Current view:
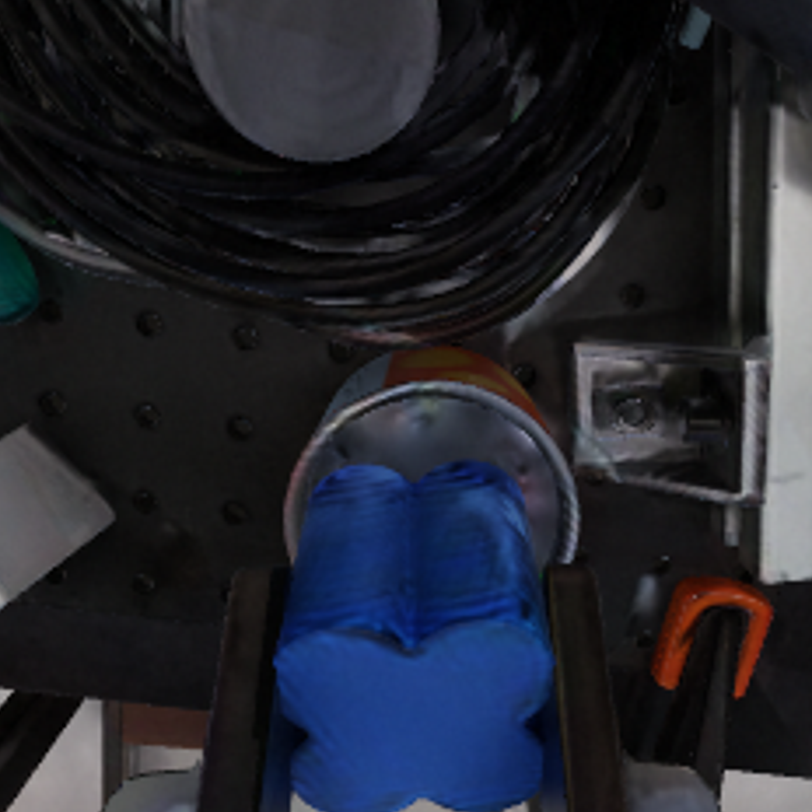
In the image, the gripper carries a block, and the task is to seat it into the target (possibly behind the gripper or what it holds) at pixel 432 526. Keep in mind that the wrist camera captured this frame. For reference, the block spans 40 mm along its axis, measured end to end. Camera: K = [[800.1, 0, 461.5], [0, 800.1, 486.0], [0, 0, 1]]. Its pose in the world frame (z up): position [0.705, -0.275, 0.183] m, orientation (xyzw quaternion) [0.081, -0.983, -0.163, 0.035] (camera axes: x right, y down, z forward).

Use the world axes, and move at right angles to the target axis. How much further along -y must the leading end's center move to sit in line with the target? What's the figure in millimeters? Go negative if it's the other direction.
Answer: -8

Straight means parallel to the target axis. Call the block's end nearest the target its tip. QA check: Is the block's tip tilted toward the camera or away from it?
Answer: The tip is tilted 12.5° toward the camera.

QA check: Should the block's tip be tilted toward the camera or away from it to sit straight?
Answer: The tip should be tilted 12.5° away from the camera.

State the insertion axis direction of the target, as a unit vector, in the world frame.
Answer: [0.00, 0.00, -1.00]

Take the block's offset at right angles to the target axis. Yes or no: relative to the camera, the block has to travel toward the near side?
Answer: No

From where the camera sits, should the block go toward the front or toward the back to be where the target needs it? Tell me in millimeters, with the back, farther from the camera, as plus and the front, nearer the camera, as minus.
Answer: +9 mm

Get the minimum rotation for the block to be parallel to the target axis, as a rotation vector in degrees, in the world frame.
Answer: [12, 2, 0]
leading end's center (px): [419, 552]
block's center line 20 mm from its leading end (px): [418, 629]
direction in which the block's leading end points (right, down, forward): [-0.04, -0.52, 0.85]
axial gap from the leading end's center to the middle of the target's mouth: 34 mm
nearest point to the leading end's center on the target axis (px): [434, 597]
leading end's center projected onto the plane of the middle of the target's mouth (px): [420, 489]
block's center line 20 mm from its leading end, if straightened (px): [418, 605]
